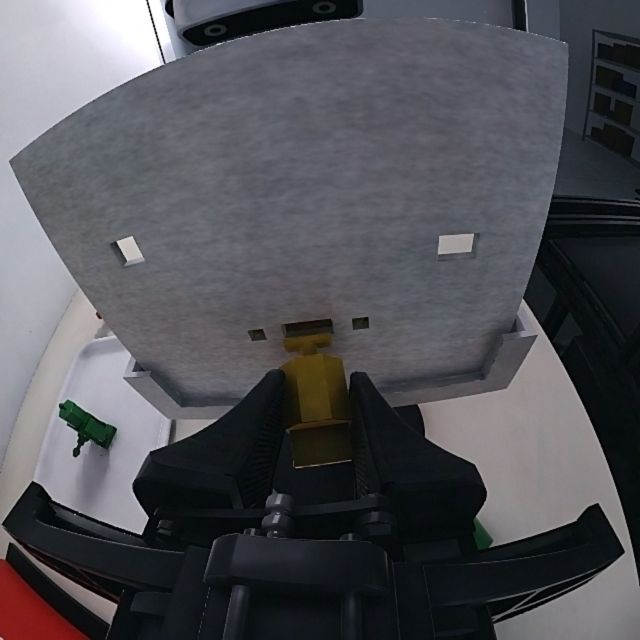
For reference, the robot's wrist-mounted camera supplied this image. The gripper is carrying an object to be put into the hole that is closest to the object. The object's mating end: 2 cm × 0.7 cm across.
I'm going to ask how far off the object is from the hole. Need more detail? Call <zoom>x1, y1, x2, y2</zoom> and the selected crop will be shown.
<zoom>170, 270, 400, 500</zoom>
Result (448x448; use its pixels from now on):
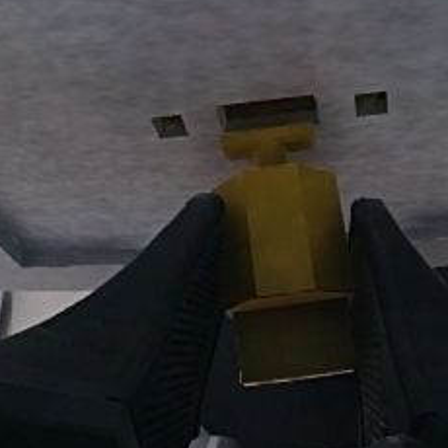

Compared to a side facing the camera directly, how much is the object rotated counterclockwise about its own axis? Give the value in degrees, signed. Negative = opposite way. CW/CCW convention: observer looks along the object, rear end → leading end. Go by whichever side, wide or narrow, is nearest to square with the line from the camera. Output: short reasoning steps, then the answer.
Across its leading end, its midline runs from [222, 138] to [313, 125]
Square to the camera, that would run from [222, 137] to [313, 126]
So it's rolled about 2° counterclockwise
Answer: +2

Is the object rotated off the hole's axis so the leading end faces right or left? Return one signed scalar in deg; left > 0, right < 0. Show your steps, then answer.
Leading end at [267, 132]
50 mm back along its center line: [298, 364]
If it were straight, that would be at [263, 352]
The difference has a component of 36.8 px right
At about 5.6 px/mm, that's 36.8 / 5.6 = 6.6 mm
Its rear end leans asin(6.6 / 50) = 8° that way, so its leading end points left
Answer: +8

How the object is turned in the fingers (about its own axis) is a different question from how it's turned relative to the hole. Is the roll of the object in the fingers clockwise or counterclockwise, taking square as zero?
Counterclockwise

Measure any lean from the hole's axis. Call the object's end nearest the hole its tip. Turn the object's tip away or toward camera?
away

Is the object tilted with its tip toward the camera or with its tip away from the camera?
It's tilted 13° with its tip toward the camera.

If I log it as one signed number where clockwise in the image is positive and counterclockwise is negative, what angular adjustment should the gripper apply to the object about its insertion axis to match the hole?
-4°

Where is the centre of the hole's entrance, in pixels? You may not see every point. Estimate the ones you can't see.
[268, 116]

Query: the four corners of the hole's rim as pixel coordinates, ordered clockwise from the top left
[216, 108], [313, 96], [318, 123], [225, 134]

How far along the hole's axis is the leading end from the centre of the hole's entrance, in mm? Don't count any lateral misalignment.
4.7 mm

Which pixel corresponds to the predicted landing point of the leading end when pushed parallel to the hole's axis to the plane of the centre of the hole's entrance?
[268, 116]
